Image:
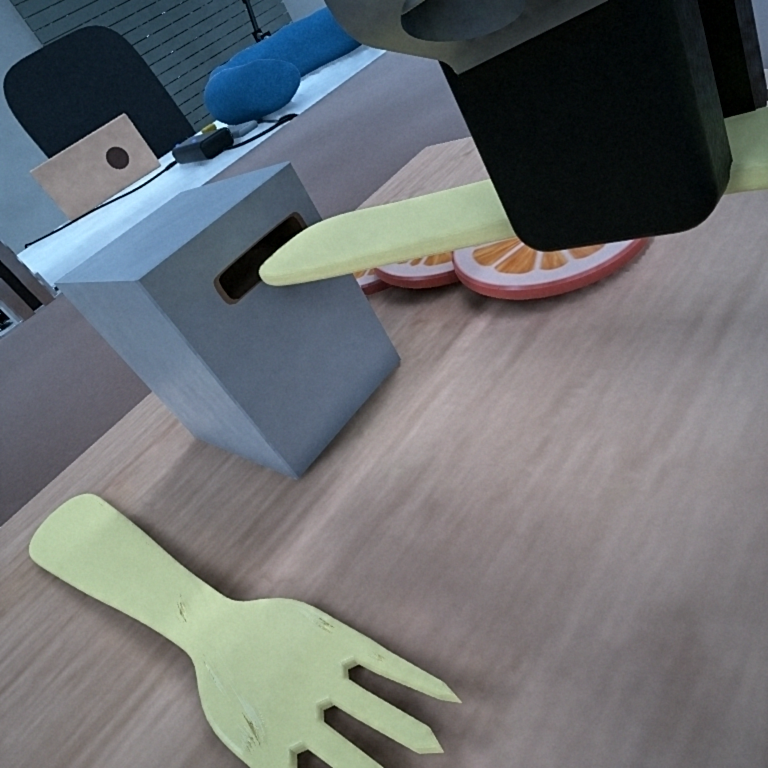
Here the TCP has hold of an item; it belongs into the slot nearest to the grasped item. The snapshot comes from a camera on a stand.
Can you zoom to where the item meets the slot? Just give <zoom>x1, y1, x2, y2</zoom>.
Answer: <zoom>180, 20, 630, 470</zoom>
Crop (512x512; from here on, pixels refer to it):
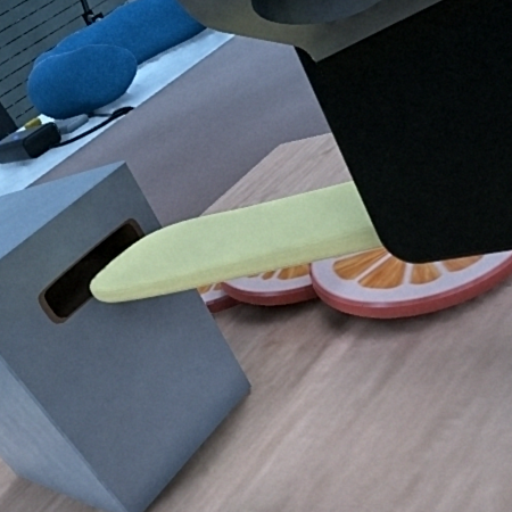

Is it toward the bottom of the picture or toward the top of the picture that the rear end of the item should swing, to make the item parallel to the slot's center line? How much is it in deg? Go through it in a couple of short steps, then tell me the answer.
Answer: Leading end at (114, 268)
50 mm back along its center line: (303, 221)
If it were straight, that would be at (312, 252)
The difference has a component of 31.6 px toward the top of the picture
At about 7.46 px/mm, that's 31.6 / 7.46 = 4.2 mm
Its rear end leans asin(4.2 / 50) = 5° that way, so its leading end points toward the bottom of the picture
So: down, 5°

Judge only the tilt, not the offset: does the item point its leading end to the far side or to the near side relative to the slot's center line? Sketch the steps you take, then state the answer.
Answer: If it were straight, the item would be seen about 33° from end-on
It's seen about 32° from end-on
Its rear end leans 33 - 32 = 1° to the near side, so its leading end points to the far side
So: far side

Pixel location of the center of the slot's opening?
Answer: (96, 269)

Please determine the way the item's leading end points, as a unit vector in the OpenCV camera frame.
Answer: [-0.66, -0.04, 0.75]

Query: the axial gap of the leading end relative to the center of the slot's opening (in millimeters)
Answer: 6.9 mm

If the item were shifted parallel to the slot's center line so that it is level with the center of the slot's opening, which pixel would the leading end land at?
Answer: (95, 269)
